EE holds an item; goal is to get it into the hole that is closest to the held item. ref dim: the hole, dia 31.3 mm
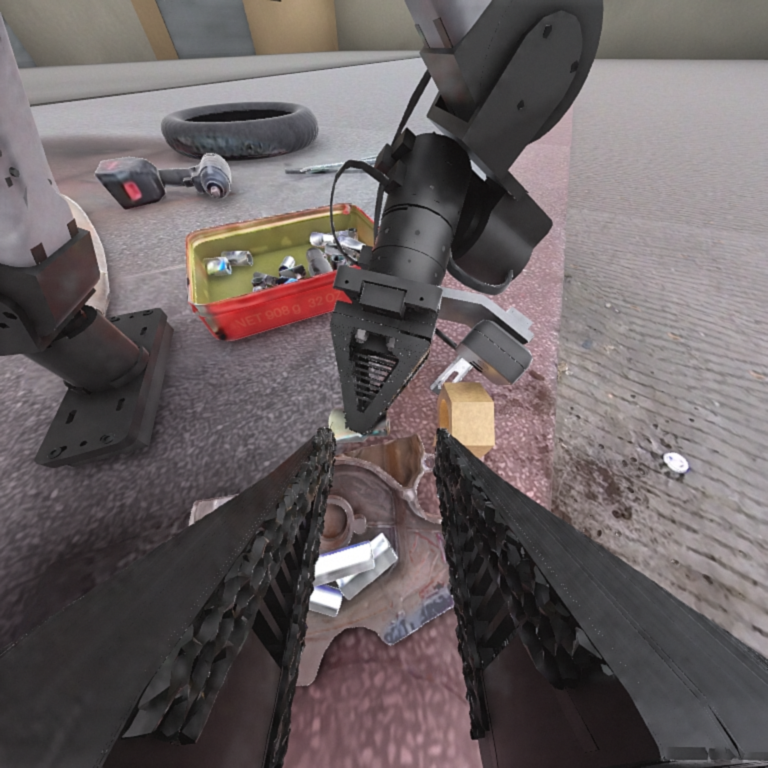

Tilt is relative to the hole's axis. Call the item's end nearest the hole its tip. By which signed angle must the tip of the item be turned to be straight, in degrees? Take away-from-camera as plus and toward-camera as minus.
+9°

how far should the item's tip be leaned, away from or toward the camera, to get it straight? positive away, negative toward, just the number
+9°

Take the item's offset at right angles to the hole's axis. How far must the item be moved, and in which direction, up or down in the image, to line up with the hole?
2.3 mm up

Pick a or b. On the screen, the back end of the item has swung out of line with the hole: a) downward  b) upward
a

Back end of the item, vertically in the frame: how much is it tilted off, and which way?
2°, down

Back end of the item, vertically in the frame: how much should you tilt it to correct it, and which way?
2°, up
